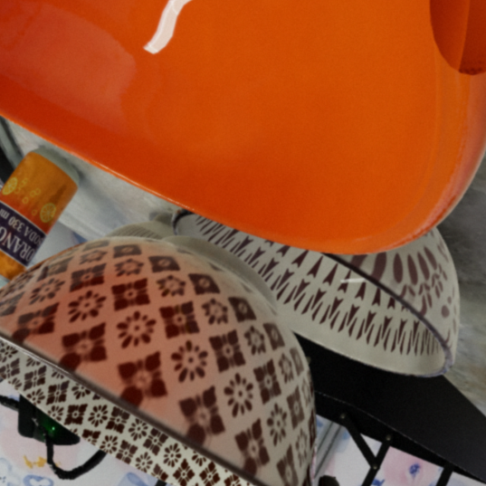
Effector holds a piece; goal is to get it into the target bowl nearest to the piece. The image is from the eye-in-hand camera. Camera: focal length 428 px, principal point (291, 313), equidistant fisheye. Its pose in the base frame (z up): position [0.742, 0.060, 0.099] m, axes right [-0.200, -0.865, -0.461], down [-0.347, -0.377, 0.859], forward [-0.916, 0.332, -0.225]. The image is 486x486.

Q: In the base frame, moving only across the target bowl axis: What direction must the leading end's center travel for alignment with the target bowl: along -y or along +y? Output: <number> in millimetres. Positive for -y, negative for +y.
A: +27.6

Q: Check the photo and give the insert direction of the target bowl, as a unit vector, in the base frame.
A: [0.00, 0.00, -1.00]

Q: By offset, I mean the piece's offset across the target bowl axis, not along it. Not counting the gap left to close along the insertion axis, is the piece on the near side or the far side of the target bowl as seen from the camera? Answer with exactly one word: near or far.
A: near

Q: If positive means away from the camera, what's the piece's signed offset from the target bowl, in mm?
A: -4.6 mm

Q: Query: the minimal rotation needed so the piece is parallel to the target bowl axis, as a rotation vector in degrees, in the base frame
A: [-10, -16, 0]

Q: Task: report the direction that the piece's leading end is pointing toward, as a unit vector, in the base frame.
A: [-0.28, 0.17, -0.94]

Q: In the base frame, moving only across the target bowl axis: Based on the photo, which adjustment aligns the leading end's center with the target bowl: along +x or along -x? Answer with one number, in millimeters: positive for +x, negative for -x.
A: -17.9

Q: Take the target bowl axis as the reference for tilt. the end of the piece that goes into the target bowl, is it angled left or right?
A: left

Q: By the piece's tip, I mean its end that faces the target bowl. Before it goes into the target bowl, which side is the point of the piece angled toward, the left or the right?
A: It's angled toward the left.

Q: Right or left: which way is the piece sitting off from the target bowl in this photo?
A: left

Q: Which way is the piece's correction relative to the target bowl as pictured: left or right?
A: Right

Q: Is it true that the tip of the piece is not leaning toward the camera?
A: Yes

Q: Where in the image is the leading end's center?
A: (211, 287)

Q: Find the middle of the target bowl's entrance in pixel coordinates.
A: (305, 304)

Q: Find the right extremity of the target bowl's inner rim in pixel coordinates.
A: (424, 372)

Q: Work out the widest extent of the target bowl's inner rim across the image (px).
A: 297

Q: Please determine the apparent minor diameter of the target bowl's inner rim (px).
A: 84

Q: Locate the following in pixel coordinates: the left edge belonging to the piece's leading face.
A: (148, 254)

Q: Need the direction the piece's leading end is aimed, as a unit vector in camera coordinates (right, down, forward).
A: [0.35, -0.78, 0.53]

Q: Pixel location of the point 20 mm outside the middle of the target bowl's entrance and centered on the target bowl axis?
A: (280, 352)

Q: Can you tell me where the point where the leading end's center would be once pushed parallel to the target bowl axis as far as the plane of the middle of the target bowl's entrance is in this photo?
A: (229, 257)
